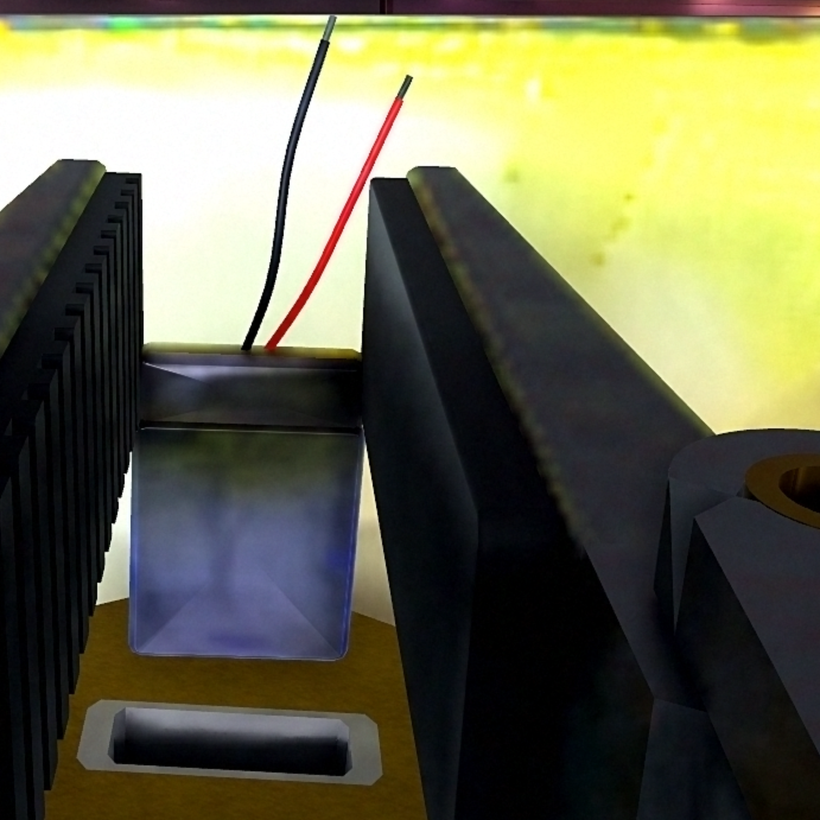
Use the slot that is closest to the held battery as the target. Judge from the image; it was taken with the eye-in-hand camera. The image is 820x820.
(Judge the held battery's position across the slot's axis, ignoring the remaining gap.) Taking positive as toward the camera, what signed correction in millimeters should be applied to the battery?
-1.5 mm
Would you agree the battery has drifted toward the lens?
Yes
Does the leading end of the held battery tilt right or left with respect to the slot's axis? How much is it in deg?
0°
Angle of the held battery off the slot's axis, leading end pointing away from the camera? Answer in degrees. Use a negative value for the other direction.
-1
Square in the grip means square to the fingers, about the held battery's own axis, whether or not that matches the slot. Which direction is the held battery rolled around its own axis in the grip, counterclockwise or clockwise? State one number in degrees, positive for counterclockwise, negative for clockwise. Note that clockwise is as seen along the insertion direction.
2
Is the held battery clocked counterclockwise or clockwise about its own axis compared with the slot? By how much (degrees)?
2° counterclockwise
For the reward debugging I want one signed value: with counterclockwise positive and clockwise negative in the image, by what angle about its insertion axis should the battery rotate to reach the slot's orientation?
-2°
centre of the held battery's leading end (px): [237, 646]
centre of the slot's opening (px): [231, 740]
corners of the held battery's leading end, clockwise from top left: [131, 627], [342, 634], [347, 666], [127, 659]
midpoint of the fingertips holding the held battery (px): [253, 297]
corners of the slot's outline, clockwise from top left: [116, 706], [348, 719], [353, 776], [105, 763]
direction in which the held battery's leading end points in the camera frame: [-0.05, 0.93, 0.35]
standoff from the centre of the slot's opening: 11.7 mm
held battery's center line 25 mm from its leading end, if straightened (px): [251, 397]
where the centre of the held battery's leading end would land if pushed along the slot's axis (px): [231, 750]
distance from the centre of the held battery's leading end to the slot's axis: 1.5 mm
